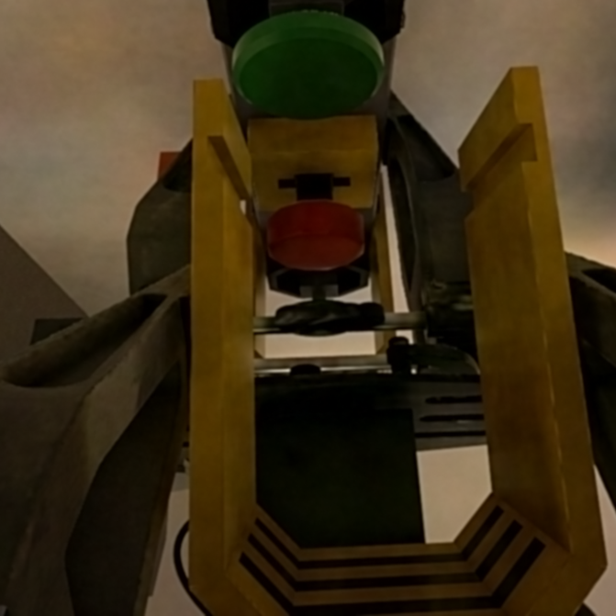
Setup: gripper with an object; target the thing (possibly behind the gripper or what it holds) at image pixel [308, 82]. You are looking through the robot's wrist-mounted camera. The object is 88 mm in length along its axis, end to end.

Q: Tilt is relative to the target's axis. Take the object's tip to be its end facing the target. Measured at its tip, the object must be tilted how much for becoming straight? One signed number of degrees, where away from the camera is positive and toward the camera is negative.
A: +14°
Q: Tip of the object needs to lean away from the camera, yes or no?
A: Yes
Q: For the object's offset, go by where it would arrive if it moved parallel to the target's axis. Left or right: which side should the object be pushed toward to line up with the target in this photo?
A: left
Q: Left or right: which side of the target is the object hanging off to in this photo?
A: right
